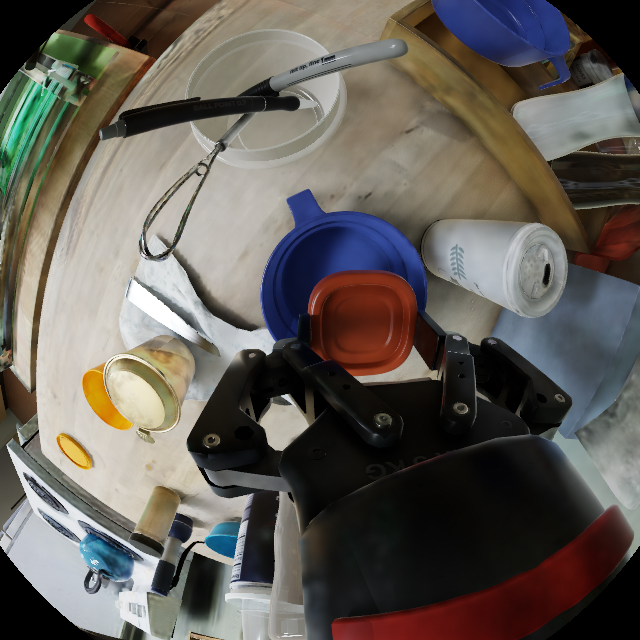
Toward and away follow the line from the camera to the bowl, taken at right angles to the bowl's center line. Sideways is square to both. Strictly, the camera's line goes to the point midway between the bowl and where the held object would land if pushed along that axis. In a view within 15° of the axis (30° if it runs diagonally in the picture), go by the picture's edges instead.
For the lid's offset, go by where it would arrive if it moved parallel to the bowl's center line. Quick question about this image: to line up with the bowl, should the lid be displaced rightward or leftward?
It should be displaced leftward.
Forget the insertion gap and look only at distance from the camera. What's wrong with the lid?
Too far from the camera.
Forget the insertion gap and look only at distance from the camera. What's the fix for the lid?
Move it toward the camera.
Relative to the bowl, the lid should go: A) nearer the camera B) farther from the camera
A
